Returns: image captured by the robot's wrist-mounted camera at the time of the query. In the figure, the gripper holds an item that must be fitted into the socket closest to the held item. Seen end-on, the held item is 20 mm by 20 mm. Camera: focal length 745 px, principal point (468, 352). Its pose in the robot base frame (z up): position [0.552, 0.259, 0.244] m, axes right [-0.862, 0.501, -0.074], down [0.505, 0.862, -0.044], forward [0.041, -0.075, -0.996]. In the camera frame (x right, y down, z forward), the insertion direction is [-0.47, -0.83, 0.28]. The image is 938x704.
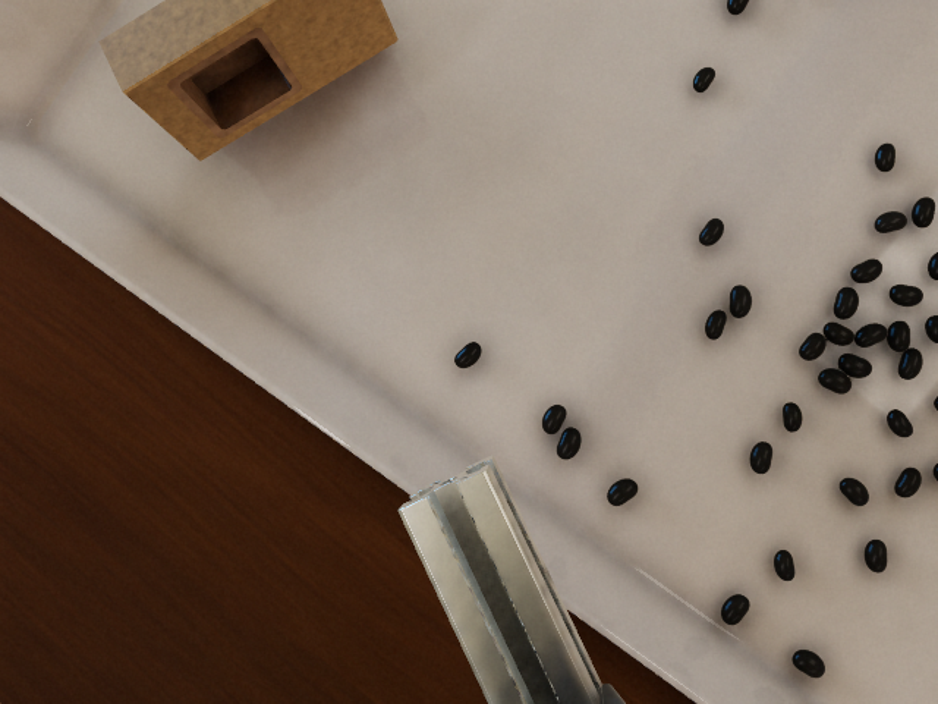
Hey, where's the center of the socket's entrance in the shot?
(238, 86)
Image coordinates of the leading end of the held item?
(447, 481)
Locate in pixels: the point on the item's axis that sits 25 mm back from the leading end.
(498, 589)
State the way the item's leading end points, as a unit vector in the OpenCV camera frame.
[-0.43, -0.90, 0.03]
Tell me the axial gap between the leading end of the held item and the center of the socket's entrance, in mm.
120.4
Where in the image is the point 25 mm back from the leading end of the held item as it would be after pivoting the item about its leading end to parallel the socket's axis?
(505, 590)
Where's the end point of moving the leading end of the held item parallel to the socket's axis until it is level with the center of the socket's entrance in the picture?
(229, 67)
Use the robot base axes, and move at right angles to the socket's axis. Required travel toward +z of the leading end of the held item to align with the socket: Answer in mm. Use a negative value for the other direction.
-7.4
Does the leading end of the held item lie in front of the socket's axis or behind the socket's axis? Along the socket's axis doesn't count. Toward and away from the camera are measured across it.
In front
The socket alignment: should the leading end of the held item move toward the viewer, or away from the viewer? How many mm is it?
7.7 mm away
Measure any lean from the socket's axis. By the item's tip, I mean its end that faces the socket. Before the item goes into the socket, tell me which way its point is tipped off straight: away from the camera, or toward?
Toward
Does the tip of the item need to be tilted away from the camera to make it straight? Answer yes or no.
yes
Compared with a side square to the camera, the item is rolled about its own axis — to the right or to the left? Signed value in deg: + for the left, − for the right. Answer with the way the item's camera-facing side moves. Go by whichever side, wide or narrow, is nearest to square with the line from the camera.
11
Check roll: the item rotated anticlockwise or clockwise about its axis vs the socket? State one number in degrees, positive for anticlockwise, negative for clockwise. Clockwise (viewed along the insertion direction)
2
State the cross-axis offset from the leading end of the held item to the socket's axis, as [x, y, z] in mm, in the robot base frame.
[1.3, 1.6, -7.4]
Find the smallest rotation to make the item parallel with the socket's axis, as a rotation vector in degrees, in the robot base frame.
[14, -1, 5]
